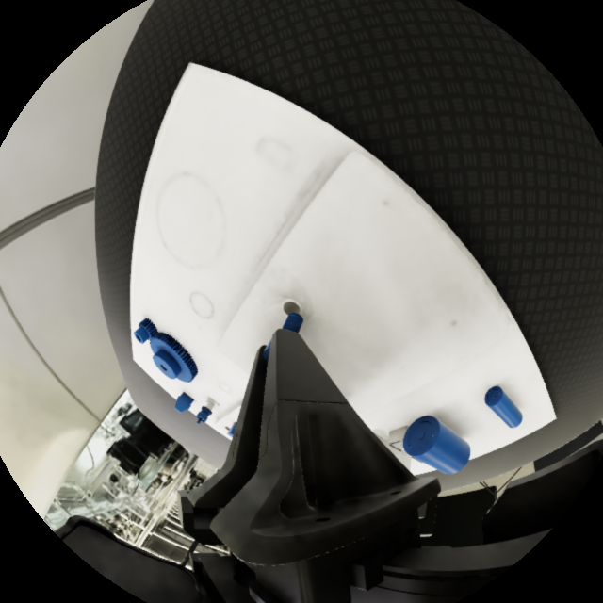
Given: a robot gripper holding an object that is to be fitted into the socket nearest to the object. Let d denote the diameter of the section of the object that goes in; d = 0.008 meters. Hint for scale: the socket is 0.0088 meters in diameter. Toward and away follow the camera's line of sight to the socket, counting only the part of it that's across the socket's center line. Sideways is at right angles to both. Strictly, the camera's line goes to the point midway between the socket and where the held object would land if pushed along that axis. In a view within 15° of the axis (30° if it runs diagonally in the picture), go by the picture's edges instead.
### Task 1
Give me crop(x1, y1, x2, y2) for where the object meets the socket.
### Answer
crop(250, 270, 350, 370)
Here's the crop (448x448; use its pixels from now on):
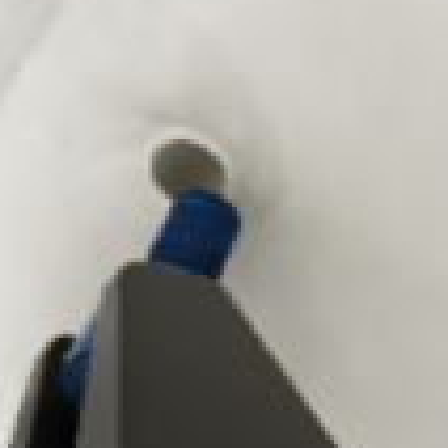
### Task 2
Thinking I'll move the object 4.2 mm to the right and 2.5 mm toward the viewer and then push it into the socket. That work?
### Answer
Not yet. That move goes the wrong way. Tilt the object's tail end 5 deg to the left, pivoting on its leading end. Shift the object 4.2 mm to the left and 2.5 mm toward the viewer. Then guide it straight in.
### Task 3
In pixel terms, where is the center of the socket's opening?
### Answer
(188, 175)
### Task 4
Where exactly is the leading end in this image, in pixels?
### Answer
(205, 217)
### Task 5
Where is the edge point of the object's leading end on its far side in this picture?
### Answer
(190, 240)
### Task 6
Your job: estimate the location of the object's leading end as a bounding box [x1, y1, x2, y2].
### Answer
[171, 187, 240, 245]
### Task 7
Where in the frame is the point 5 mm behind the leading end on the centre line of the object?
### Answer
(193, 245)
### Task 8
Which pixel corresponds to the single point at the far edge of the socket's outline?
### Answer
(172, 201)
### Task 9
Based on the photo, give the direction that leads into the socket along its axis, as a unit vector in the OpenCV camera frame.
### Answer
[0.33, -0.51, 0.80]
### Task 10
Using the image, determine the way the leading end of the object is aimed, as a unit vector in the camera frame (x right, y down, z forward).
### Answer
[0.25, -0.54, 0.80]
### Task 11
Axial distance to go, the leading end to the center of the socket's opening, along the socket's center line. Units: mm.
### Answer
1.4 mm
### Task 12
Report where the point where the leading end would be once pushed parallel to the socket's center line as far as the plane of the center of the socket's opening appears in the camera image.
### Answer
(210, 210)
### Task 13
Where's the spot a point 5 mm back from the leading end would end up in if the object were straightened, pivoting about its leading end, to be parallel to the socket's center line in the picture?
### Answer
(189, 243)
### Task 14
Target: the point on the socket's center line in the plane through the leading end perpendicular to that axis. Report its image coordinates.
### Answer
(183, 182)
